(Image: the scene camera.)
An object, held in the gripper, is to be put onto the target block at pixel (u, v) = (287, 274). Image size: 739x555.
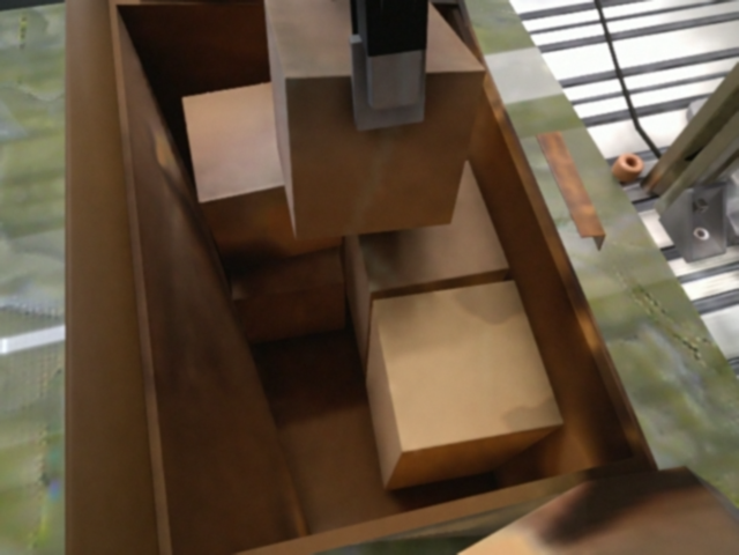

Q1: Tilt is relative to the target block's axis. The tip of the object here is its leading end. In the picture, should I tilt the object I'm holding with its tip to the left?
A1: No
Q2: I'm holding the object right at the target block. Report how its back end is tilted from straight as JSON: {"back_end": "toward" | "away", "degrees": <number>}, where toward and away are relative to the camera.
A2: {"back_end": "away", "degrees": 15}
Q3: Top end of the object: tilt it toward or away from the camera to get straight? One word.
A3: toward
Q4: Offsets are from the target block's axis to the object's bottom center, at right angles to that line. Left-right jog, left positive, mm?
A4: 34.3 mm
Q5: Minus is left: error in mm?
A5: 34.3 mm
